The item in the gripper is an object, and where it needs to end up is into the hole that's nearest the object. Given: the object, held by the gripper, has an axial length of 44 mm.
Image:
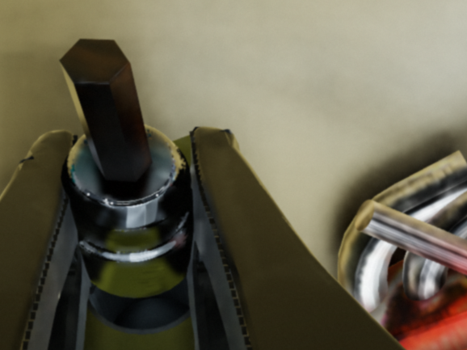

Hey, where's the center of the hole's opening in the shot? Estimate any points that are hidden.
(141, 276)
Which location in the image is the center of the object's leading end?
(134, 247)
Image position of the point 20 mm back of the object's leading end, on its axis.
(122, 180)
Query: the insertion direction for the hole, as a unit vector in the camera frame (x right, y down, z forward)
[0.09, 0.55, 0.83]
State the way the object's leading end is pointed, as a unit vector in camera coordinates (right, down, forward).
[0.03, 0.49, 0.87]
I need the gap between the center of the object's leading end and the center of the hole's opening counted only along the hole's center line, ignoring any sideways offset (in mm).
10.0
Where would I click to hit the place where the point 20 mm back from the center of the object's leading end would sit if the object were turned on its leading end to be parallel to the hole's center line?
(112, 170)
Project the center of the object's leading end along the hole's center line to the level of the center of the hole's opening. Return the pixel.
(143, 277)
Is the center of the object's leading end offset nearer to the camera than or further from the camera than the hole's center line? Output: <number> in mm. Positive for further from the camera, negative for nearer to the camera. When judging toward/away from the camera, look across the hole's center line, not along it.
-0.1
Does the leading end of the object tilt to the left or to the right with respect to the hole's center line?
Left
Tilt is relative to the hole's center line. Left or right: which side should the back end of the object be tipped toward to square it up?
Left
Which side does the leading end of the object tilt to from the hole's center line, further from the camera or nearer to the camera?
Further
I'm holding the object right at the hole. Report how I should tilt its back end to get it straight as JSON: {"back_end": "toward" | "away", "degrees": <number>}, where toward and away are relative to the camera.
{"back_end": "away", "degrees": 4}
